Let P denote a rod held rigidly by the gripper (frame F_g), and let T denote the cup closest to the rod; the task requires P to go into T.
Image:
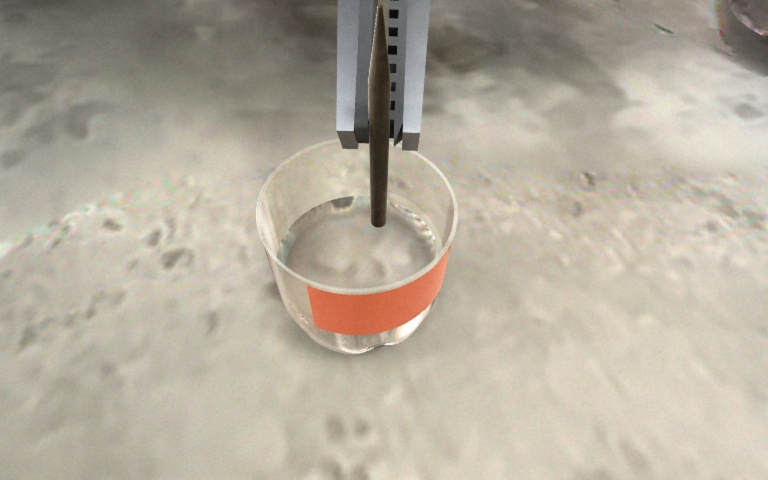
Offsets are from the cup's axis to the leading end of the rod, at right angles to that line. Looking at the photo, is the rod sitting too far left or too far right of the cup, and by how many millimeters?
Too far right, 6 mm
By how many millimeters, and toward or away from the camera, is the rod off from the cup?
8 mm toward the camera.
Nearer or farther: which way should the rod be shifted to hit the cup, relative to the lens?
Farther
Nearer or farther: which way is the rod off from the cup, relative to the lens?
Nearer
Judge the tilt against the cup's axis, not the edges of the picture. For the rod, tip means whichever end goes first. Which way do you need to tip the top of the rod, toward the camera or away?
away
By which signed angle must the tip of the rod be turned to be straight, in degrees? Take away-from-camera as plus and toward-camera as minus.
-8.2°
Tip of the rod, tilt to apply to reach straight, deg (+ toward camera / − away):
8.2°
